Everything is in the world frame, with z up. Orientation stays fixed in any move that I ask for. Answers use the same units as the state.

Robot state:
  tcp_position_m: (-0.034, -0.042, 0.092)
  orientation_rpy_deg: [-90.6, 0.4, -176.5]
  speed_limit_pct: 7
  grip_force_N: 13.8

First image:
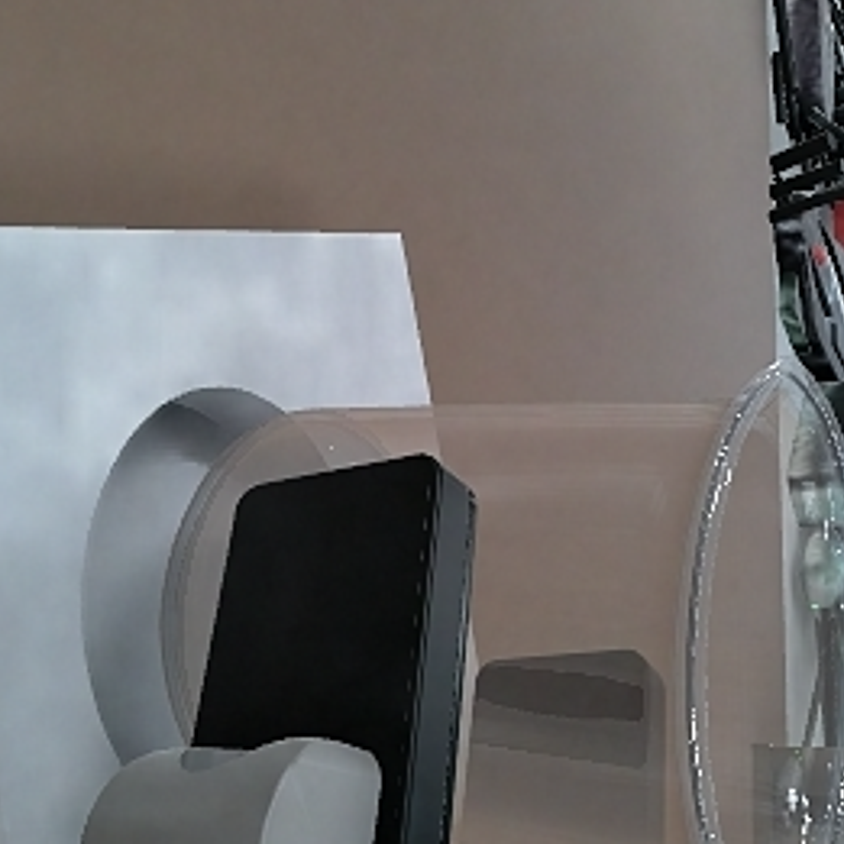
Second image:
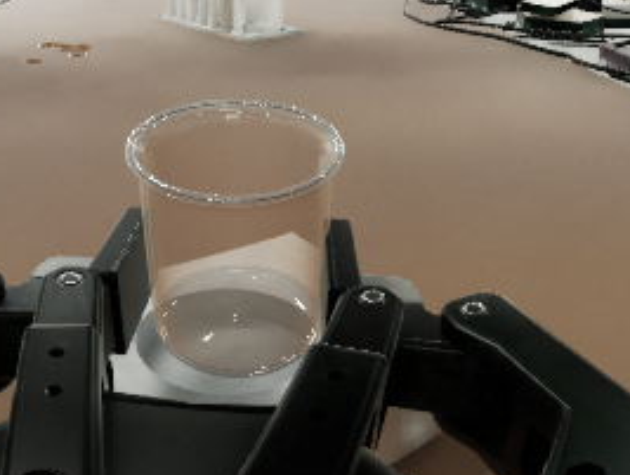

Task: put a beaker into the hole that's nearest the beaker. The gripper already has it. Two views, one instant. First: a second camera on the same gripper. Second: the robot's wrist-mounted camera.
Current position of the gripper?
(-0.034, -0.042, 0.092)
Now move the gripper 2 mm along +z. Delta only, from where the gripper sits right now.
(0.000, 0.000, 0.002)
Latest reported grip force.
13.8 N
